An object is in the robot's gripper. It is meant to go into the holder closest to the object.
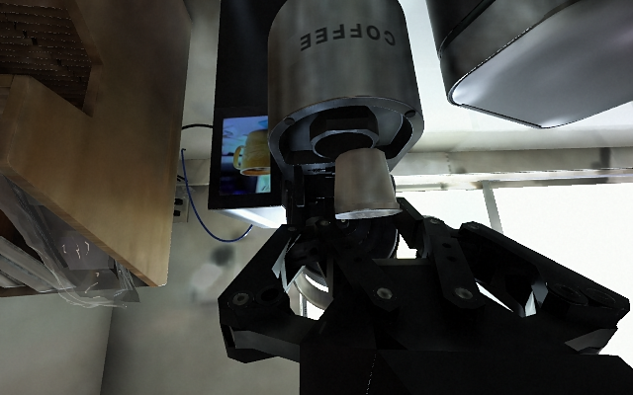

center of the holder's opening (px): x=343, y=146
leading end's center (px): x=359, y=157
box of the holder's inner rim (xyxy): [314, 131, 372, 157]
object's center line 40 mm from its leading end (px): x=365, y=209
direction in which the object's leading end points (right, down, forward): [-0.06, -0.98, 0.20]
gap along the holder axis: 13 mm
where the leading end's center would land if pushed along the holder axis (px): x=358, y=142
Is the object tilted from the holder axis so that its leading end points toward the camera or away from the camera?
toward
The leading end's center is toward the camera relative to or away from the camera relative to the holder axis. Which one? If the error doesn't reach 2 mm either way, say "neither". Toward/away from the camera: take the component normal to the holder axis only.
toward
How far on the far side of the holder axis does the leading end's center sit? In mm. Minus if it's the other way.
-3
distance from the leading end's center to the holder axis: 12 mm
